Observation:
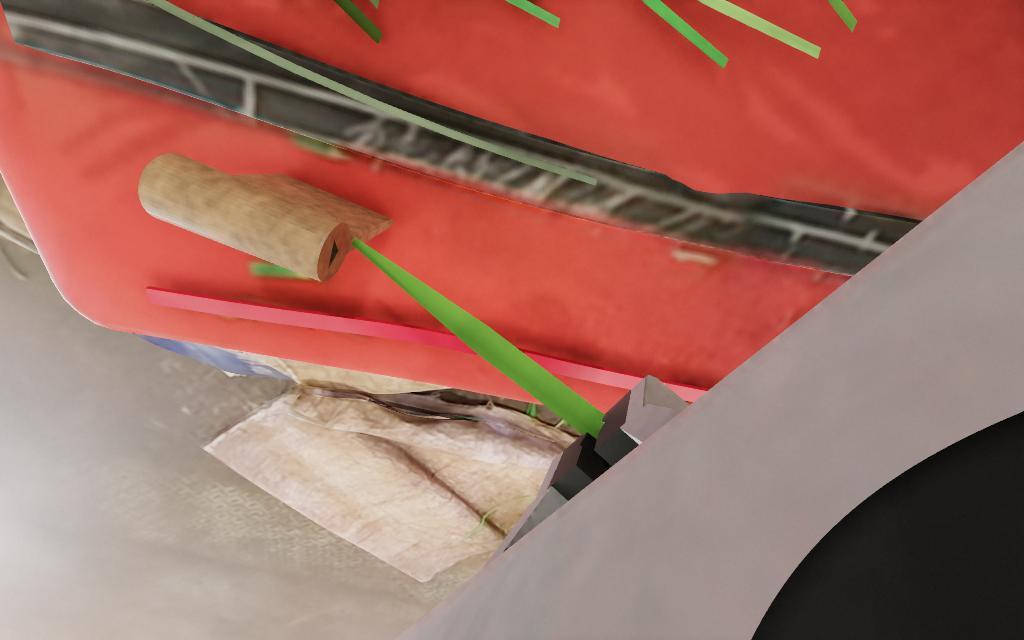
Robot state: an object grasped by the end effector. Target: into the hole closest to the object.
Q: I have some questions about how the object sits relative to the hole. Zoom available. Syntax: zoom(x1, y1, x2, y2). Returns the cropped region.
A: zoom(300, 180, 480, 360)
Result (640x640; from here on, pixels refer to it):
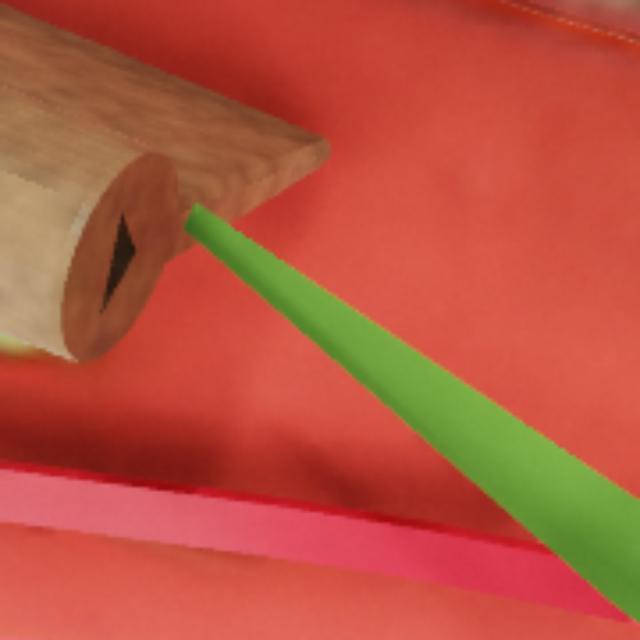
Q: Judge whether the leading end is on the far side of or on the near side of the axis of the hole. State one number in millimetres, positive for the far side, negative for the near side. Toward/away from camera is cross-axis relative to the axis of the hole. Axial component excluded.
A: -1.5
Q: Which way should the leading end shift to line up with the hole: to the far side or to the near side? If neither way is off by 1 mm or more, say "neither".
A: far side
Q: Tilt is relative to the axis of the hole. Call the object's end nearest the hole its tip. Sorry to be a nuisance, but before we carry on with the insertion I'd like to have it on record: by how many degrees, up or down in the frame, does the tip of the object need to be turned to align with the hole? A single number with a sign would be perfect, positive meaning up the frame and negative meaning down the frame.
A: -15°
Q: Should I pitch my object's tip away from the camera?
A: No.
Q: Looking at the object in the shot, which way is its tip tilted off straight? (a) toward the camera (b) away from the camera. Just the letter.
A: b
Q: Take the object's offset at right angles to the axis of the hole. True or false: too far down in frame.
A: False
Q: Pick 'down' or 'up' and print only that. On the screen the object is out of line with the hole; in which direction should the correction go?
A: down
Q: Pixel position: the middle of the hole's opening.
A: [123, 258]
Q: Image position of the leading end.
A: [191, 215]
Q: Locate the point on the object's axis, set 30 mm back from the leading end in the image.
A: [554, 490]
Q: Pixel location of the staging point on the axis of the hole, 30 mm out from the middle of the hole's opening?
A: [546, 427]
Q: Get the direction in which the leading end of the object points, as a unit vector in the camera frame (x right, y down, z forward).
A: [-0.80, -0.61, -0.01]
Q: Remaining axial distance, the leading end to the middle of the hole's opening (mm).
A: 3.5 mm
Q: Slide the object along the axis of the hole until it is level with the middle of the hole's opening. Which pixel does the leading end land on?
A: [139, 193]
